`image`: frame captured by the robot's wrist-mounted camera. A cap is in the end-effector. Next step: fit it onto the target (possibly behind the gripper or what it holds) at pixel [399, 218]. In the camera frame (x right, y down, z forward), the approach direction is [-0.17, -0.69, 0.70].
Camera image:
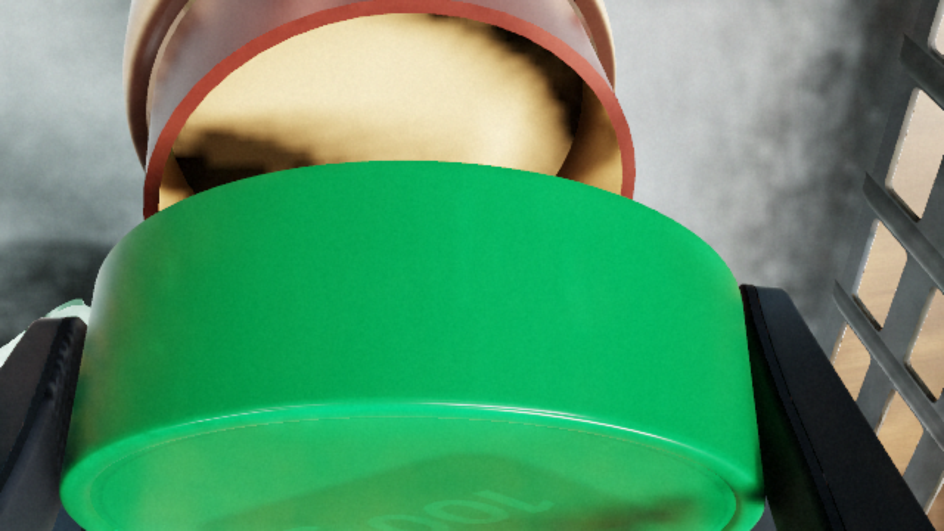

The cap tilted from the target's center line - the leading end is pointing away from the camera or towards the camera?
towards

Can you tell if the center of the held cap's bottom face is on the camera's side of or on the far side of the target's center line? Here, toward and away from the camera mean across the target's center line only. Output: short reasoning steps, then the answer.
Leading end at [422, 338], target at [399, 218]
Gap along the axis ≈ 19.1 mm
Pushed straight on, it lands at [401, 222]
Its miss has a component of 3.8 px away from the camera
Scale that way ≈ 6.14 px/mm
Offset = 3.8 / 6.14 = 0.6 mm
Answer: far side

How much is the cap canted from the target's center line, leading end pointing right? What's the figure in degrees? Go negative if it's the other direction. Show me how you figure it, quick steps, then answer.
Leading end at [422, 338]
20 mm back along its center line: [417, 524]
If it were straight, that would be at [451, 497]
The difference has a component of 39.5 px left
At about 10.46 px/mm, that's 39.5 / 10.46 = 3.8 mm
Its tail end leans asin(3.8 / 20) = 11° that way, so its leading end points right
Answer: 11
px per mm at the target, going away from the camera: 6.2
